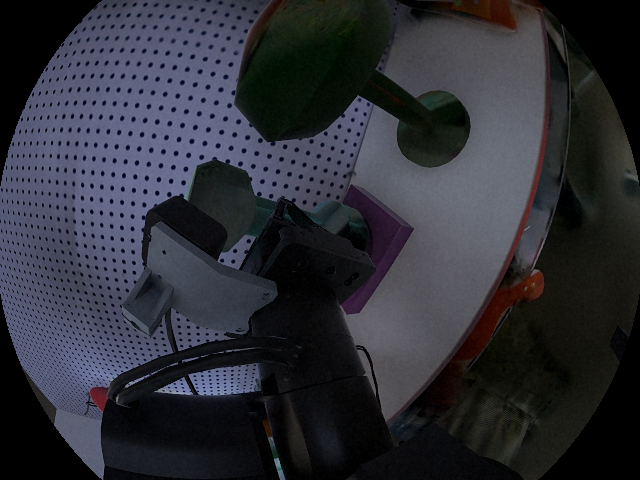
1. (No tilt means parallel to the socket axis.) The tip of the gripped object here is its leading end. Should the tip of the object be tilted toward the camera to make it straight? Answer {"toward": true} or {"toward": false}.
{"toward": true}
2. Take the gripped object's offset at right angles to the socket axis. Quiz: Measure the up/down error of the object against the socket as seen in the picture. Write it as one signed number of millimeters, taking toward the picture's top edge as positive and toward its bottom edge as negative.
+6.4 mm
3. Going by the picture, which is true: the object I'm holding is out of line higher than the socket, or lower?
higher
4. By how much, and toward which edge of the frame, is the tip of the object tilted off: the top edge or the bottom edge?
5° toward the bottom edge
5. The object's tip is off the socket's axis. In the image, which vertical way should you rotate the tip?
Up
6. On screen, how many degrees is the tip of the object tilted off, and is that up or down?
5°, down
